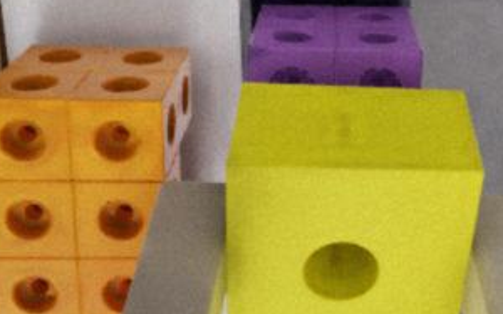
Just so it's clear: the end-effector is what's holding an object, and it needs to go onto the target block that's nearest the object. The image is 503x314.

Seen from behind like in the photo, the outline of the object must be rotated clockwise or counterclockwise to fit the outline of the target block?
counterclockwise
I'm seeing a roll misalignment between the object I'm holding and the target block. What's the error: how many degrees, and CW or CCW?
2.1° CW
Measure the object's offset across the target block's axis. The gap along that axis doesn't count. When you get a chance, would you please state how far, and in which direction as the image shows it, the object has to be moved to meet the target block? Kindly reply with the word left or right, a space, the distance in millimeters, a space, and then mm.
left 3.1 mm
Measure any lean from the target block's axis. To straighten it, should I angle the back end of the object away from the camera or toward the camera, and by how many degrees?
Toward the camera, 11.1 degrees
